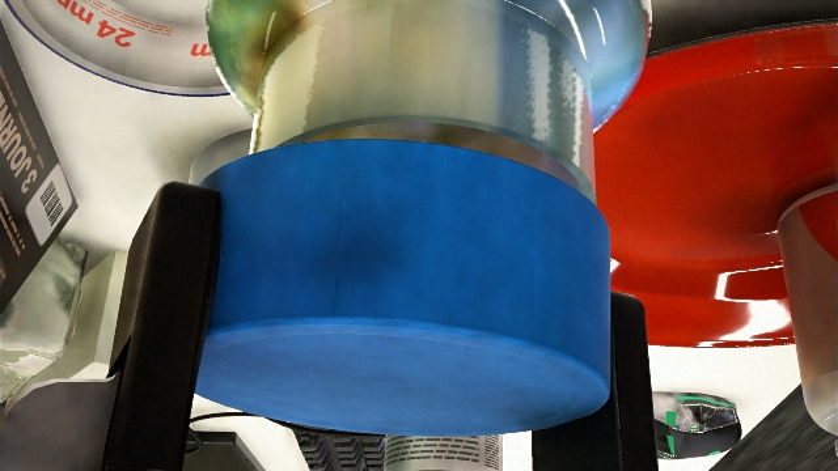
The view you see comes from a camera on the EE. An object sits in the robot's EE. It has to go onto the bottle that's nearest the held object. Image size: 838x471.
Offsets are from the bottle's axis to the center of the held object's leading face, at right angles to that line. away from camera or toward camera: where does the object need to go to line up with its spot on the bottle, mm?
away from camera, 4.2 mm
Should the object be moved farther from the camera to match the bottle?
Yes
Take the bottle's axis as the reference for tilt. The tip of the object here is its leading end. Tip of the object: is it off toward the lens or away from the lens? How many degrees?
Toward the lens, 3.4°
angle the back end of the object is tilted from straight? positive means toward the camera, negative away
-3.4°
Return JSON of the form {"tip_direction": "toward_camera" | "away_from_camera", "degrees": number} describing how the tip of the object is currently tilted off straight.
{"tip_direction": "toward_camera", "degrees": 3.4}
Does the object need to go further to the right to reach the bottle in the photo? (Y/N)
Y
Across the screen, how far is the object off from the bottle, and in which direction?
3.0 mm to the left
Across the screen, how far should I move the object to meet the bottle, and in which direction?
3.0 mm to the right
